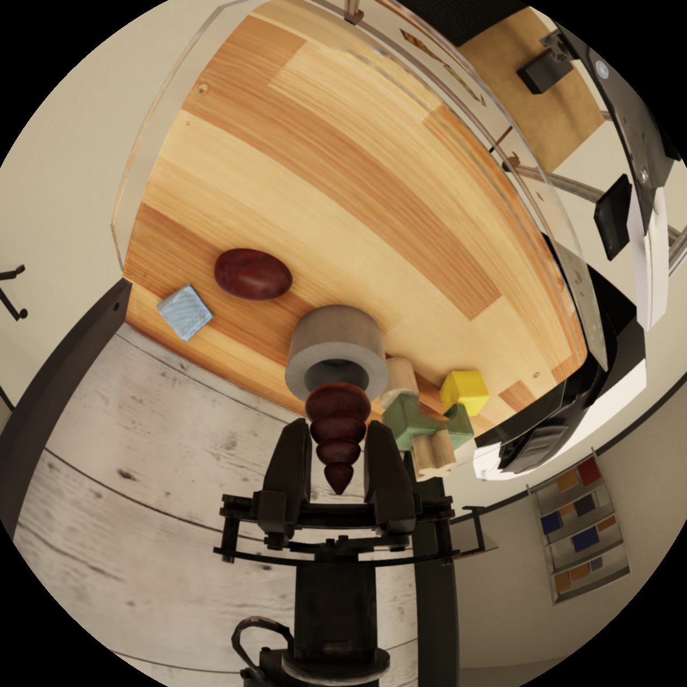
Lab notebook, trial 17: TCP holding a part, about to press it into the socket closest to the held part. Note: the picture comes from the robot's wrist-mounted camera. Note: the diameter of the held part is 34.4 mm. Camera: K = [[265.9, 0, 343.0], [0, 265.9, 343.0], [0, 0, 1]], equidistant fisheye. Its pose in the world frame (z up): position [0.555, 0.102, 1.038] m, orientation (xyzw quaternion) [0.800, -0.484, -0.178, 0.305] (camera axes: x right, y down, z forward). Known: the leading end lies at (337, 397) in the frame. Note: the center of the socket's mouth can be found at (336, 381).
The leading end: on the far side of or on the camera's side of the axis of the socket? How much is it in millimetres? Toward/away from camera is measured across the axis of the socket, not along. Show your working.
Leading end at (337, 397), socket at (336, 381)
Gap along the axis ≈ 16.9 mm
Pushed straight in, it lands at (337, 373)
Its miss has a component of 8.1 px towards the camera
Scale that way ≈ 1.12 px/mm
Offset = 8.1 / 1.12 = 7.2 mm
Final answer: camera's side, 7.2 mm
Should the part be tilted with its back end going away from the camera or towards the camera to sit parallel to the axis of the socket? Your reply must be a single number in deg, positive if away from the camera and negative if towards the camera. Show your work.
If it were straight, the part would be seen about 53° from end-on
It's seen about 57° from end-on
Its back end leans 57 - 53 = 4° away from the camera, so its leading end points towards the camera
Final answer: -4
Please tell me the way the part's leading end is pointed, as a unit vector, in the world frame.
[0.05, 0.04, -1.00]
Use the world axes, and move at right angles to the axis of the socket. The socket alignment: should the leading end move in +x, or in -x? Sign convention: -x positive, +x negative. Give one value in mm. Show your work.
Move right ≈ -0.7 mm, along [0.45, -0.89, 0.00]
Move away from the camera ≈ 7.3 mm, along [-0.89, -0.45, 0.00]
x: -0.7 × 0.45 + 7.3 × -0.89 = -6.8 mm
Final answer: 6.8
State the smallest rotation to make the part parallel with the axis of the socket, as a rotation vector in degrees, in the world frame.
[-3, 3, 0]
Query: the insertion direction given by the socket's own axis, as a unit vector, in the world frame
[0.00, 0.00, -1.00]
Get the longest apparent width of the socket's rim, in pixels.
65 px
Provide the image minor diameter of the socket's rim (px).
42 px
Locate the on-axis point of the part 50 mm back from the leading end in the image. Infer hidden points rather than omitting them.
(339, 489)
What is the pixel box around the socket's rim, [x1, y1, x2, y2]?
[303, 358, 369, 401]
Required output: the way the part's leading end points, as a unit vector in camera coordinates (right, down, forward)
[-0.02, -0.71, 0.70]
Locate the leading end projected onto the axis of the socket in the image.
(336, 405)
